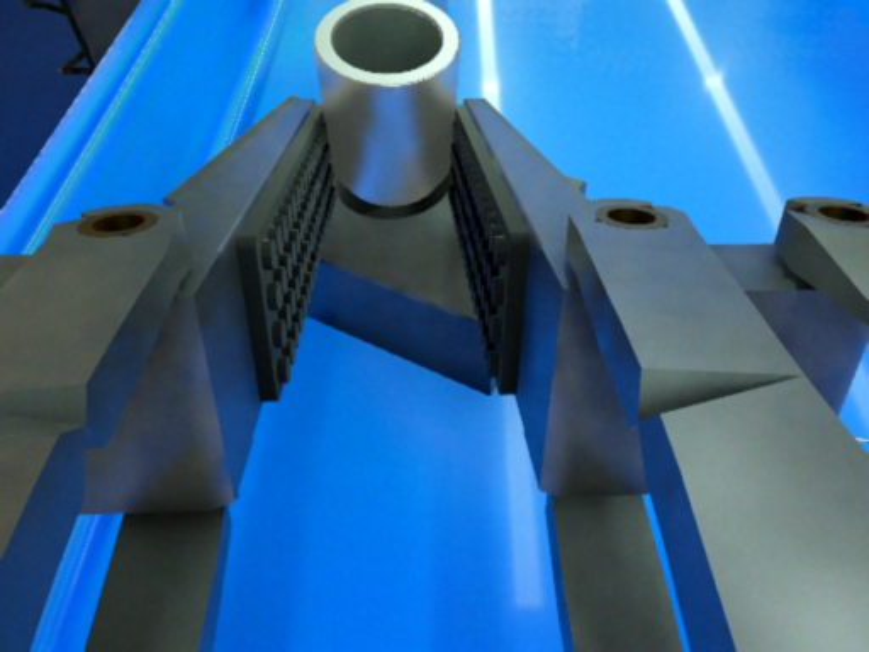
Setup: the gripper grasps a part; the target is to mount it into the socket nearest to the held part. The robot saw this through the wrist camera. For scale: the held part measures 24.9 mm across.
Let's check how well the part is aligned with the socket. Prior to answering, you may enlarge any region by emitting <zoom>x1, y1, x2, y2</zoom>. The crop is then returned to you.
<zoom>160, 0, 660, 500</zoom>
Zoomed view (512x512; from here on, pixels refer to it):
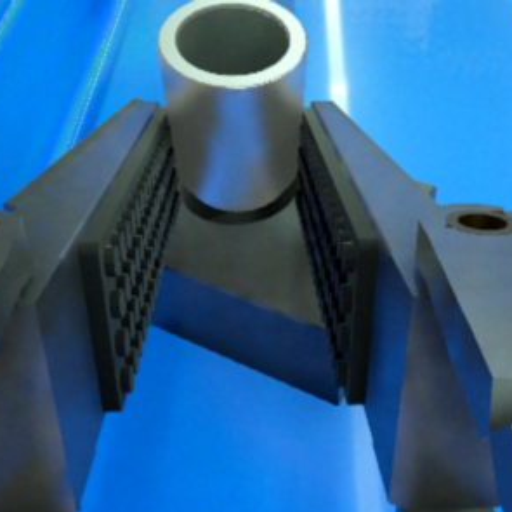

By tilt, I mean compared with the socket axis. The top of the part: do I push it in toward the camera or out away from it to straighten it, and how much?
Out away from the camera, 9 degrees

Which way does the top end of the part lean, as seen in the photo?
Right

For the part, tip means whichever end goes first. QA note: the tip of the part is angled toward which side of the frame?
Left

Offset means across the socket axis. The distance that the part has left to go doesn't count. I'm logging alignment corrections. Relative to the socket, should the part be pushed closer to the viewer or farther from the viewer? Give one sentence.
It should be pushed farther from the viewer.

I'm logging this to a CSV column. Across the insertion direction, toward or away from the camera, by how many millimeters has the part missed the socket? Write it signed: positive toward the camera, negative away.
11.7

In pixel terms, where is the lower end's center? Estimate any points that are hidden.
(237, 173)

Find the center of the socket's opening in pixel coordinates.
(239, 185)

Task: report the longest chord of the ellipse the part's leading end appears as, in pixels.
103 px

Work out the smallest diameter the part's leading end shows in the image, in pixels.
75 px

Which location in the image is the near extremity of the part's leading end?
(241, 212)

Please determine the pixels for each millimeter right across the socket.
4.3

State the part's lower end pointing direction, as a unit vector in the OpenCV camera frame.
[-0.03, 0.51, 0.86]

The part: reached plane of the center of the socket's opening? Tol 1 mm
No

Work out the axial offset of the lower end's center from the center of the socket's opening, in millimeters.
11.8 mm

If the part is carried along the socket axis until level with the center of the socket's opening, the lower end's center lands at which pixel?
(242, 217)
